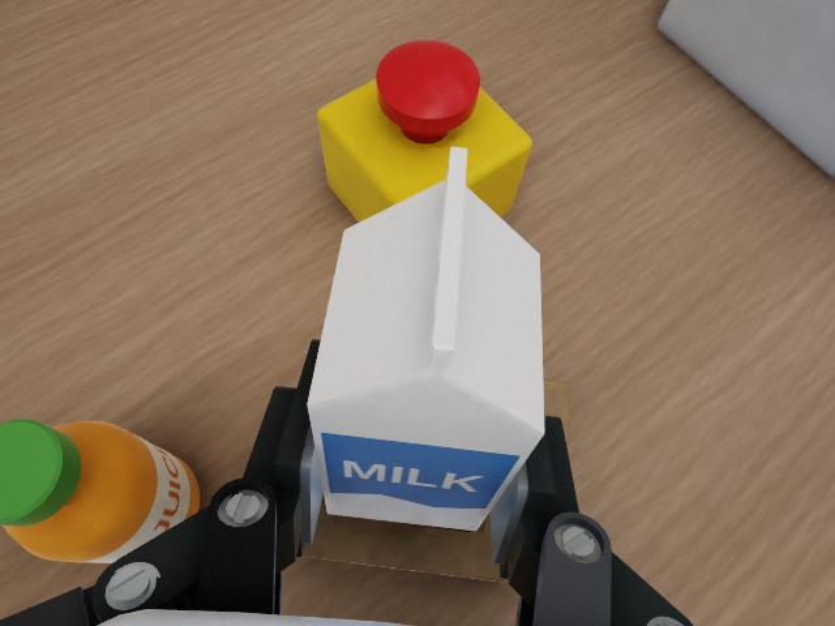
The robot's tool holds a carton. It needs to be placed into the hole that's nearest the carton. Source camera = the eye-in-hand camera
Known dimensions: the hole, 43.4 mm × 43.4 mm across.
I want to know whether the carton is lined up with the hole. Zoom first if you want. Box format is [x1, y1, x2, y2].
[90, 120, 570, 600]
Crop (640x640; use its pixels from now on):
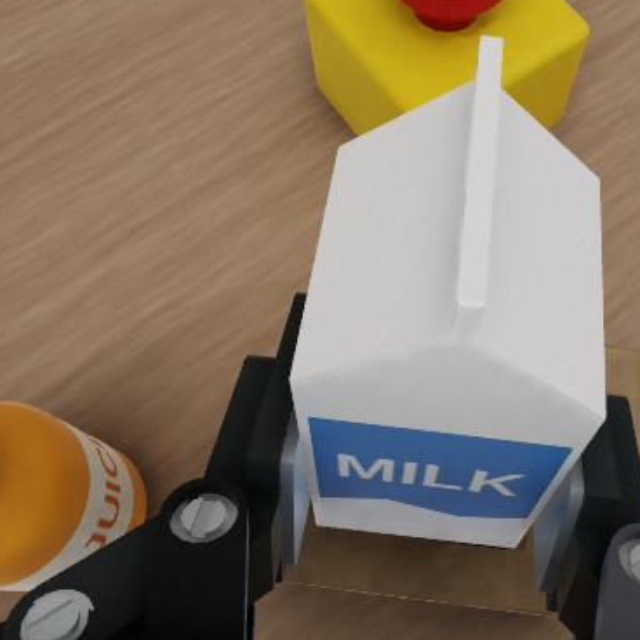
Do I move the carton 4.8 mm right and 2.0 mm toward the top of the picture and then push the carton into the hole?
Not yet. Swing the carton's rear end 2 deg left and 9 deg toward the bottom of the picture, pivoting on its lower end. Then make that move, and guide it straight in.
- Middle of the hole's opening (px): [443, 445]
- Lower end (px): [425, 441]
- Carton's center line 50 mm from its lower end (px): [446, 338]
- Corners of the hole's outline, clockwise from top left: [368, 349], [538, 370], [525, 552], [339, 527]
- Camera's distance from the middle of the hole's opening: 19.7 cm
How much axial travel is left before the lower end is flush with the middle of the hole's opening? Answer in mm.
Can't tell exactly from nearly end-on: roughly 4 to 25 mm. A look from the side would help.
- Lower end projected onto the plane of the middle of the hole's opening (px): [423, 454]
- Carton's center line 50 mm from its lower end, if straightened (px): [434, 384]
